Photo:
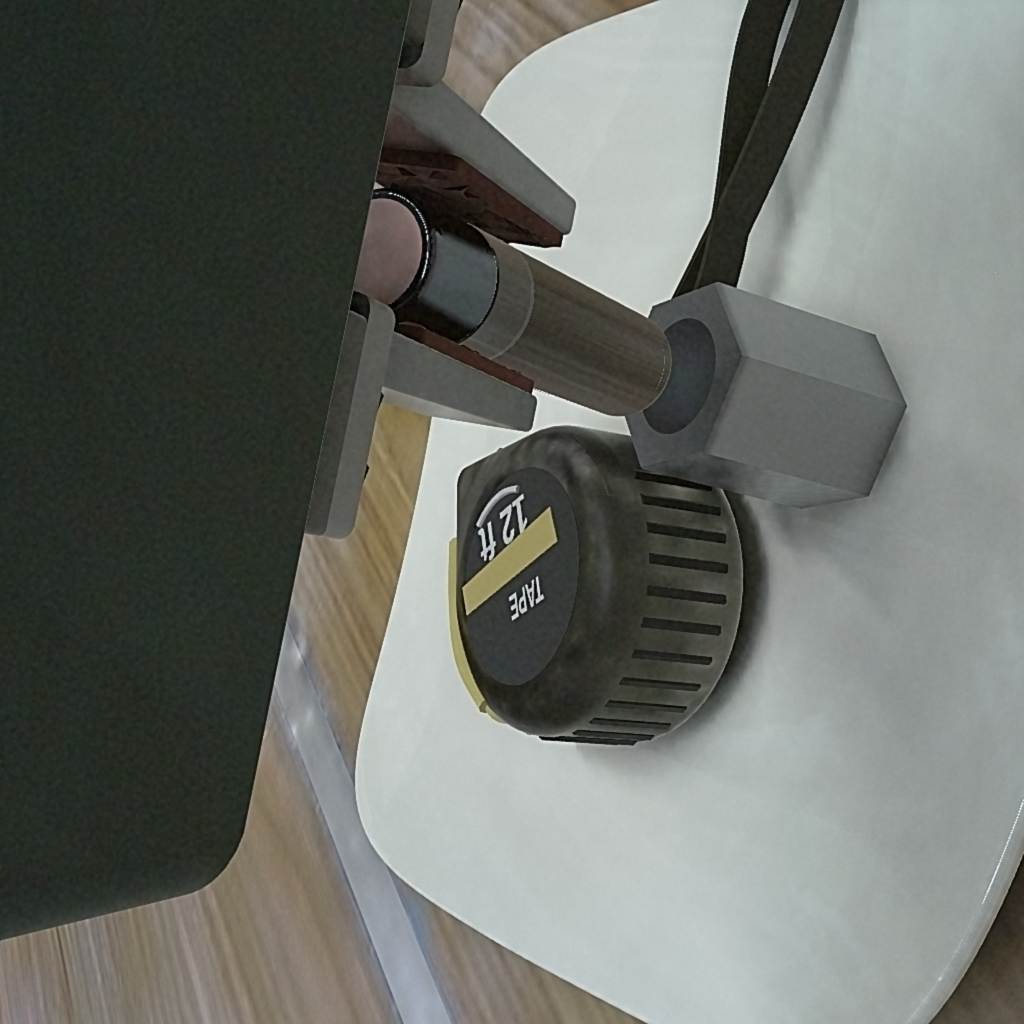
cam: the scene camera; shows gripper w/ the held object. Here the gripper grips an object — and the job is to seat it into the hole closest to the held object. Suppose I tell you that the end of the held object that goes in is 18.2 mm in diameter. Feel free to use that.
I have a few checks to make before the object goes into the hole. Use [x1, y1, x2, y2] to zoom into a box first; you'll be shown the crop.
[280, 130, 810, 660]
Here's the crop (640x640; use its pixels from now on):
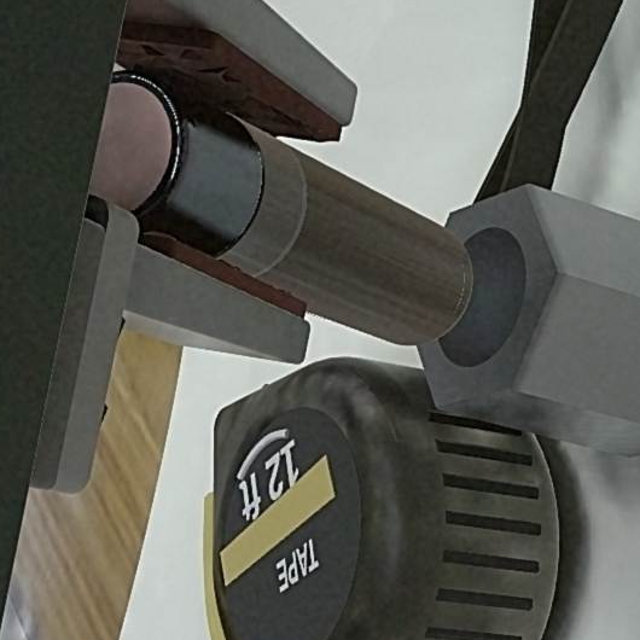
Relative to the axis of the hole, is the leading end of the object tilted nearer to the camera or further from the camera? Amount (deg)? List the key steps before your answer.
If it were straight, the object would be seen about 56° from end-on
It's seen about 28° from end-on
Its back end leans 56 - 28 = 28° nearer to the camera, so its leading end points further from the camera
Answer: Further, 28 deg
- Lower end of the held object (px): x=418, y=285
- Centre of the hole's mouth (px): x=479, y=297
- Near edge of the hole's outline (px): x=521, y=309
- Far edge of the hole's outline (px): x=440, y=285
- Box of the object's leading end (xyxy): [362, 223, 475, 347]
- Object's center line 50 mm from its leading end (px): x=239, y=206
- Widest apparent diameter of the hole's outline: 144 px
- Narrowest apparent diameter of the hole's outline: 83 px
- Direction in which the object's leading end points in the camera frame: [0.49, 0.12, 0.86]
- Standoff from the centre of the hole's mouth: 11.0 mm
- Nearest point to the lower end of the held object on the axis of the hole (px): x=419, y=279
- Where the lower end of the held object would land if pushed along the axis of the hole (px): x=478, y=302
